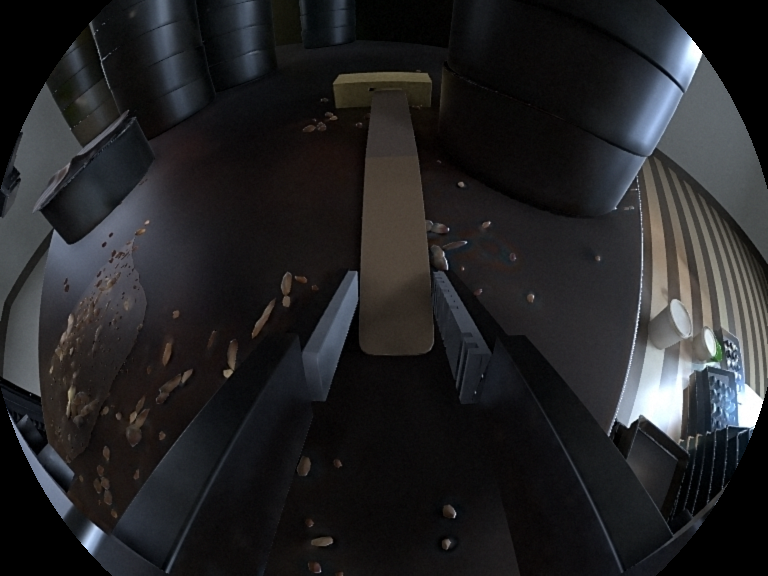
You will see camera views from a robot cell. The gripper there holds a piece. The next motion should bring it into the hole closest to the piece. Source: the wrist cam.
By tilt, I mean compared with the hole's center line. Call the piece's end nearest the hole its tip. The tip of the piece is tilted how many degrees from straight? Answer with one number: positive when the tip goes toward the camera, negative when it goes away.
+3.5°

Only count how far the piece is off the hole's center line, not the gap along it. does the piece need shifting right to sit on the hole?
no

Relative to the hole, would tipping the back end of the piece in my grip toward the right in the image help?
No
